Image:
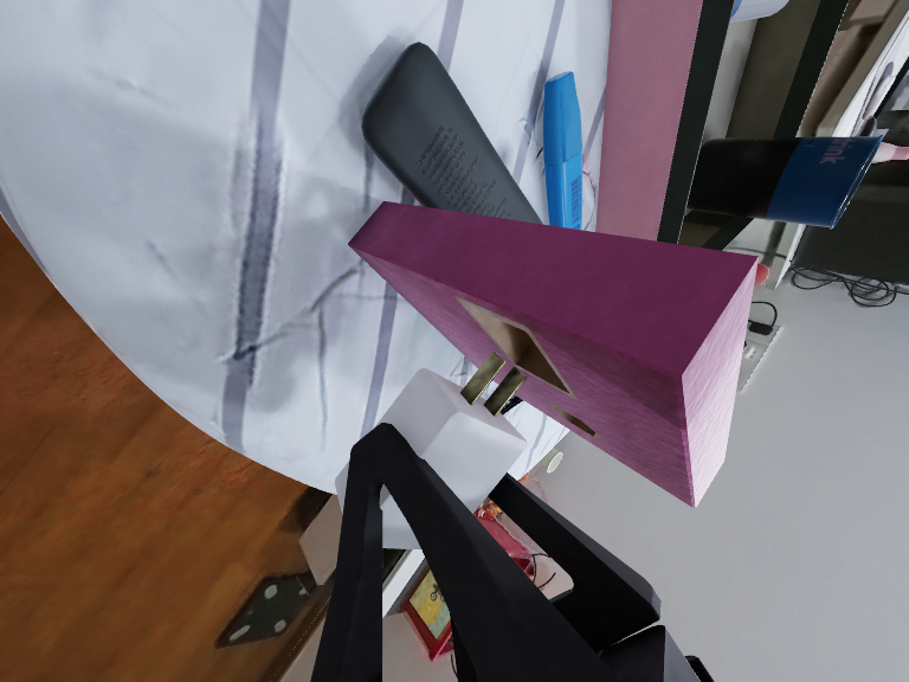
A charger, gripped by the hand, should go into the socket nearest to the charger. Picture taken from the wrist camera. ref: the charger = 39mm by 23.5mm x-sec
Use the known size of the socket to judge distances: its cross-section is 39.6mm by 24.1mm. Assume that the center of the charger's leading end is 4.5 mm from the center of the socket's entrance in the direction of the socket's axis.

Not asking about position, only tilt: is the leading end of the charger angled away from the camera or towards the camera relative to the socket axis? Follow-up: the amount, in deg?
12 degrees towards
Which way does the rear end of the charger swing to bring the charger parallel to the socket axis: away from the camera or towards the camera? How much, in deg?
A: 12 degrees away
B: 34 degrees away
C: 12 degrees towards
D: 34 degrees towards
C
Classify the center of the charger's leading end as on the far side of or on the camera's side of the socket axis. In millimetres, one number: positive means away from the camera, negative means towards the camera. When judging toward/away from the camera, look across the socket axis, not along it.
2.5
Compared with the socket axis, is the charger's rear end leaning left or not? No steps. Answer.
yes
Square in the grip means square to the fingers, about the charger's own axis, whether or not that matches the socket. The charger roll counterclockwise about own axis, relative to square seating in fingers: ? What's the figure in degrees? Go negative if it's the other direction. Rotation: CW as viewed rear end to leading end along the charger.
14
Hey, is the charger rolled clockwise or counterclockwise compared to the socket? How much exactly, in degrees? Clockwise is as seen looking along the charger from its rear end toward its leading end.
5 degrees counterclockwise
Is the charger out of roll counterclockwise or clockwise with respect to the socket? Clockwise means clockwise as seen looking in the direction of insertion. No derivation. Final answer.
counterclockwise
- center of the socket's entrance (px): [520, 351]
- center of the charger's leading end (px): [510, 364]
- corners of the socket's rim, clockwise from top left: [463, 303], [526, 331], [570, 394], [515, 364]
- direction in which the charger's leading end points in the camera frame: [0.61, -0.79, -0.09]
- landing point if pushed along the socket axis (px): [518, 352]
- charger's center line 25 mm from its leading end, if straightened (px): [463, 429]
